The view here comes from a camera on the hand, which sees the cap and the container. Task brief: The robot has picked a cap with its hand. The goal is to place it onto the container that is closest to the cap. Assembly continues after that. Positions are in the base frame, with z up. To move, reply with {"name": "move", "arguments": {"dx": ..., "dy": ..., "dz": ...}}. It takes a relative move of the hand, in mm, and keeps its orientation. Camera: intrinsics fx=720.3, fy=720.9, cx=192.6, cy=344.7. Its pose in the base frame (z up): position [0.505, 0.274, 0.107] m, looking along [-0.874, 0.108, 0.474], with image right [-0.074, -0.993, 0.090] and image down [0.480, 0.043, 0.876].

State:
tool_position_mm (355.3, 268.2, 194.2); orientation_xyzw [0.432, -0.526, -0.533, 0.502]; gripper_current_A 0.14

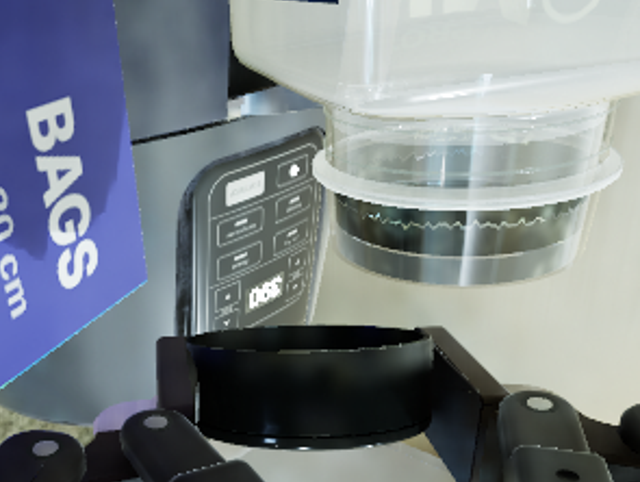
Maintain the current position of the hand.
{"name": "move", "arguments": {"dx": 0.0, "dy": 0.0, "dz": 0.0}}
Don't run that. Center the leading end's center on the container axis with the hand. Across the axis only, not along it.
{"name": "move", "arguments": {"dx": 1.1, "dy": -30.1, "dz": 0.0}}
